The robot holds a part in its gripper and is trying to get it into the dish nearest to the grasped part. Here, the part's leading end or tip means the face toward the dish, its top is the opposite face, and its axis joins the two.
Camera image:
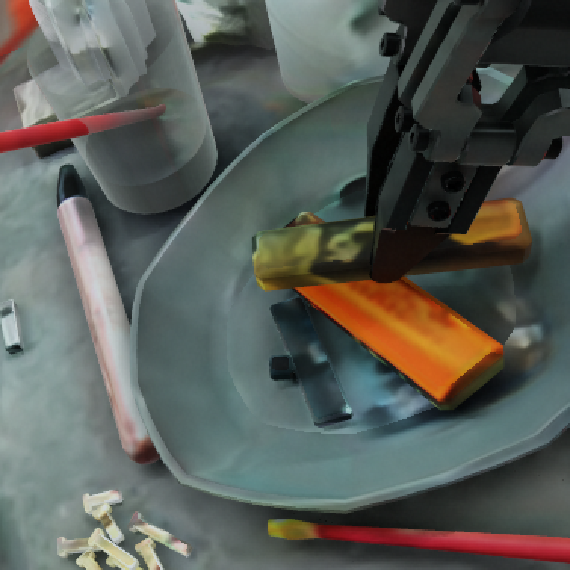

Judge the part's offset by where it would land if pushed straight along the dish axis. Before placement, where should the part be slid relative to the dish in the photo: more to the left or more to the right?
It should be slid more to the left.
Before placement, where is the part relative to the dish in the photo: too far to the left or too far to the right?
It's too far to the right.
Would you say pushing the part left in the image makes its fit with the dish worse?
No
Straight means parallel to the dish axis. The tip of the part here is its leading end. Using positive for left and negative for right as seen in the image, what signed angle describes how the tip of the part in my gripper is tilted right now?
2°
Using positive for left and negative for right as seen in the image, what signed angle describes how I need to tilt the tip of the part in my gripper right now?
-2°
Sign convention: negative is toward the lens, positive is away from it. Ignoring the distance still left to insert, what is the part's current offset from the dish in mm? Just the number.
3.7
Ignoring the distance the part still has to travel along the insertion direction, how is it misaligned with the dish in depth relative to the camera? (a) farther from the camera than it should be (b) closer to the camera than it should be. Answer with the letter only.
a
